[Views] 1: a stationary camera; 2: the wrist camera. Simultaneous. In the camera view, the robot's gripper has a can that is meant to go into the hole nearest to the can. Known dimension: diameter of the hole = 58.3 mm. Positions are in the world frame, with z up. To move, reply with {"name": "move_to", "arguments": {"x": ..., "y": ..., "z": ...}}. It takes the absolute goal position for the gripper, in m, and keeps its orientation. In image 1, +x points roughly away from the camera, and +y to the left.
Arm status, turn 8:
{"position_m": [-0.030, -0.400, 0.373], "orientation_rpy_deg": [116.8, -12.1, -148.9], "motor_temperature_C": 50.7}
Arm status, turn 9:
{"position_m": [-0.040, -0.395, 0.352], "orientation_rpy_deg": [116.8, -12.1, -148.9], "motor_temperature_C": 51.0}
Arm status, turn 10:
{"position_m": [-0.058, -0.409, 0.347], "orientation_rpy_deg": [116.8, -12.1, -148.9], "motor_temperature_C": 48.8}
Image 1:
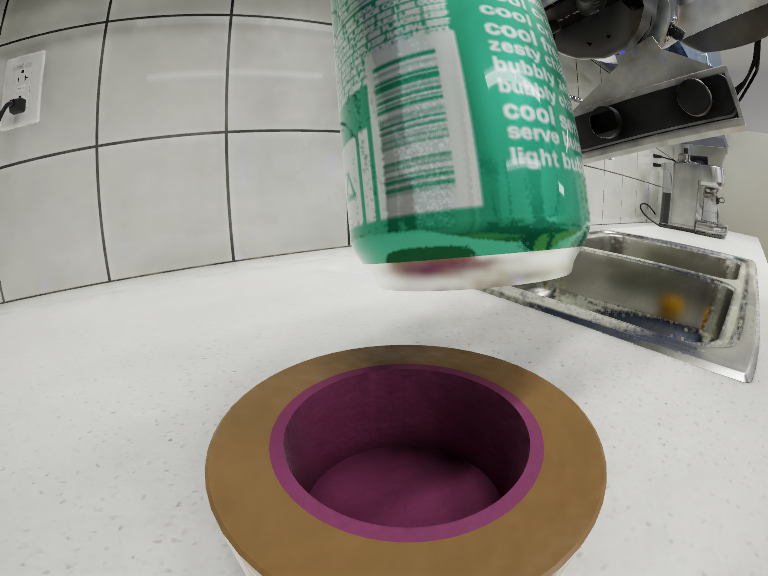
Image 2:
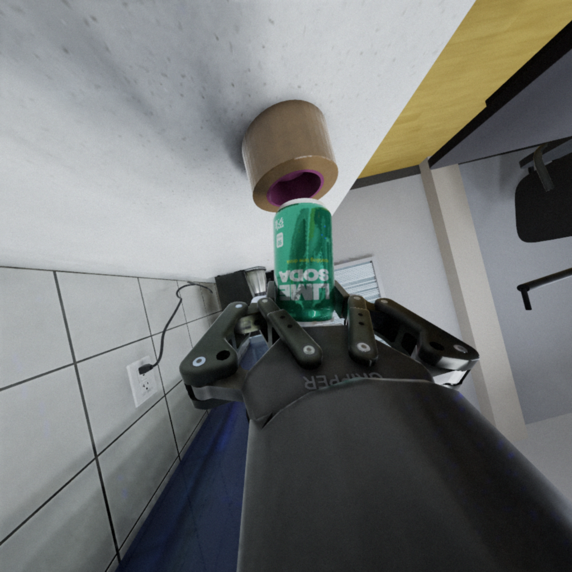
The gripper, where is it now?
[-0.058, -0.409, 0.347]
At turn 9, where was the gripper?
[-0.040, -0.395, 0.352]
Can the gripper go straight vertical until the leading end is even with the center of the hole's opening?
{"name": "move_to", "arguments": {"x": -0.058, "y": -0.409, "z": 0.314}}
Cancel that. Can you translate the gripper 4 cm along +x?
{"name": "move_to", "arguments": {"x": -0.018, "y": -0.409, "z": 0.347}}
